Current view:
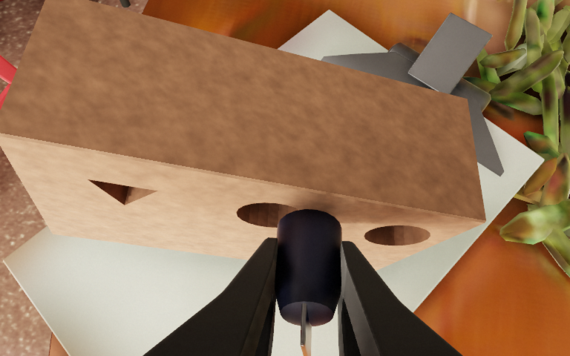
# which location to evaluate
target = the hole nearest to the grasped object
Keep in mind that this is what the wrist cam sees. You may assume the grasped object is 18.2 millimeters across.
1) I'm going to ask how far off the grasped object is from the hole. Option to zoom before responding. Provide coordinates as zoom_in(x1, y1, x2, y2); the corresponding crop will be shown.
zoom_in(200, 96, 460, 356)
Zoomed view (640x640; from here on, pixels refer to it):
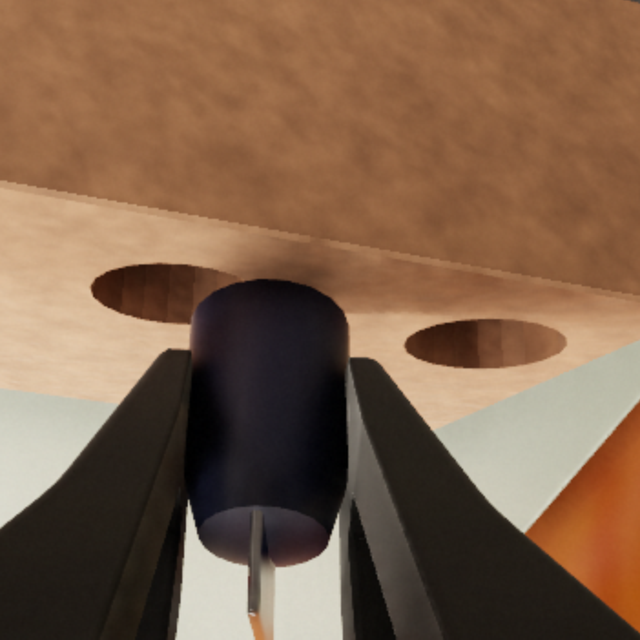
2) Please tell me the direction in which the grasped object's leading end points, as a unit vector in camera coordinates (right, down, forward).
[0.06, -0.72, 0.70]
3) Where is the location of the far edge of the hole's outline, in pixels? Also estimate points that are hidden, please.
(177, 324)
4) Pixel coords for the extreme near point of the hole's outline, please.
(173, 263)
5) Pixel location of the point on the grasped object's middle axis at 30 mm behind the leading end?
(262, 579)
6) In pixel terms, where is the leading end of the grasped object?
(269, 330)
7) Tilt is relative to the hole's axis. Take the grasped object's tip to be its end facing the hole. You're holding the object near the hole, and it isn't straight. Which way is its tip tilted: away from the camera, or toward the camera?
away
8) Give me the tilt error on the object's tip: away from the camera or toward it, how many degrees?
Away from the camera, 19°
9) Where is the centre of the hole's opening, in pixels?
(175, 295)
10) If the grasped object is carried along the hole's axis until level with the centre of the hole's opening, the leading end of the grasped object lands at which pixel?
(270, 299)
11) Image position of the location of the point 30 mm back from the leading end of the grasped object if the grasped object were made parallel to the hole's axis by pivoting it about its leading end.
(260, 605)
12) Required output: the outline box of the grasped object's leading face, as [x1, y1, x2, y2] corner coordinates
[191, 279, 348, 375]
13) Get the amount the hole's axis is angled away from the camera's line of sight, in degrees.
70°
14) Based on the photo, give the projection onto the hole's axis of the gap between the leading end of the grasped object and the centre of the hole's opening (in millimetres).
3.8 mm
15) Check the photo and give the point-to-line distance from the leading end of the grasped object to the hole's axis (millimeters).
11.2 mm
